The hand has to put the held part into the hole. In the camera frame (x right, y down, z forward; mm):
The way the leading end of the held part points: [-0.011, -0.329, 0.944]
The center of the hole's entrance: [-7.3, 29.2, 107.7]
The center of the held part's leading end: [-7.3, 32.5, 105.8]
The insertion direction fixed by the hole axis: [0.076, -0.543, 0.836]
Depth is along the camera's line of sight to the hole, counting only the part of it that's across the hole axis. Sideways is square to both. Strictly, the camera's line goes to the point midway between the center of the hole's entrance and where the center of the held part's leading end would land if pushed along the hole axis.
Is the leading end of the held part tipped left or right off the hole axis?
left
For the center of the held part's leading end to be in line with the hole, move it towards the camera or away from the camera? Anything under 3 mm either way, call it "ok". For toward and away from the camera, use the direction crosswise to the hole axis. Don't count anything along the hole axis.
ok
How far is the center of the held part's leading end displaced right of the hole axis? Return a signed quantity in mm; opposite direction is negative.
0.5
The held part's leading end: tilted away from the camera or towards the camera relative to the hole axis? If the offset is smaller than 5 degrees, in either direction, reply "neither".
away
